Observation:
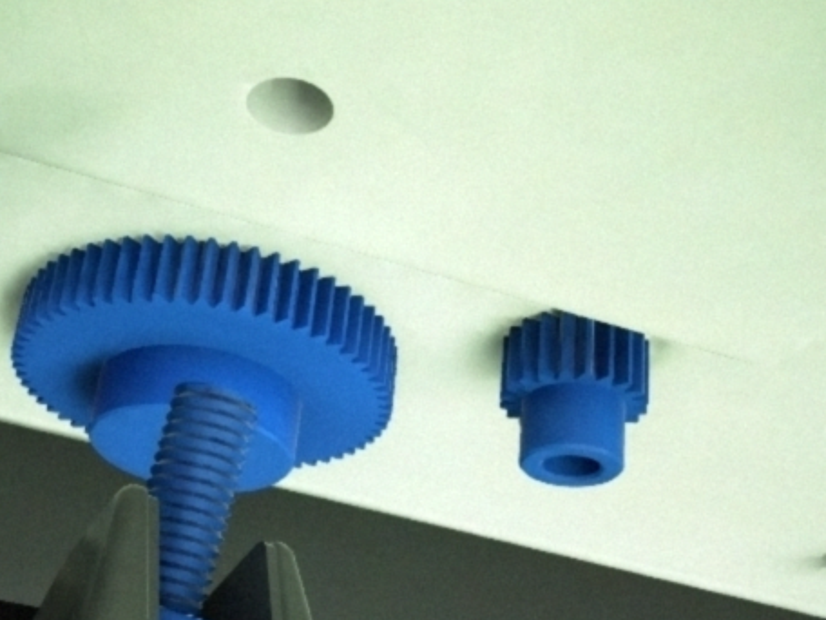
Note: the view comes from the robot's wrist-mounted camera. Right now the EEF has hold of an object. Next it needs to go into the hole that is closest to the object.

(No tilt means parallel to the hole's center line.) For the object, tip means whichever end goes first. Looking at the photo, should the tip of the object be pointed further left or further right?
It should be pointed further left.
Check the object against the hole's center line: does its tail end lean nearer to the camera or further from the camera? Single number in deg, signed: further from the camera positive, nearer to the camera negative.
8
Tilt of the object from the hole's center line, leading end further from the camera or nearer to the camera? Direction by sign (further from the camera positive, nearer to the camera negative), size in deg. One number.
-8
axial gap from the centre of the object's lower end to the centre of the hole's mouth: 35.7 mm
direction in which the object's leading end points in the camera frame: [0.26, -0.93, 0.27]
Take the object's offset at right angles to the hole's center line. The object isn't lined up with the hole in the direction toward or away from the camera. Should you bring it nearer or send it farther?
Farther
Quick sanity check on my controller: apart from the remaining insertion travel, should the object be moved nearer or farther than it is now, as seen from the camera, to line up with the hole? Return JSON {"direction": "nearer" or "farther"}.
{"direction": "farther"}
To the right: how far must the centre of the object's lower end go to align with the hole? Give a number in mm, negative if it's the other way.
2.5
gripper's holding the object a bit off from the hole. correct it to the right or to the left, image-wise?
to the right
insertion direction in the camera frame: [0.14, -0.90, 0.40]
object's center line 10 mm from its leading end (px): (187, 503)
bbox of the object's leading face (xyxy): [174, 381, 260, 416]
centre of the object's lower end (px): (217, 399)
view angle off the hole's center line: 51°
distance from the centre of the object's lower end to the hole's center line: 3.9 mm
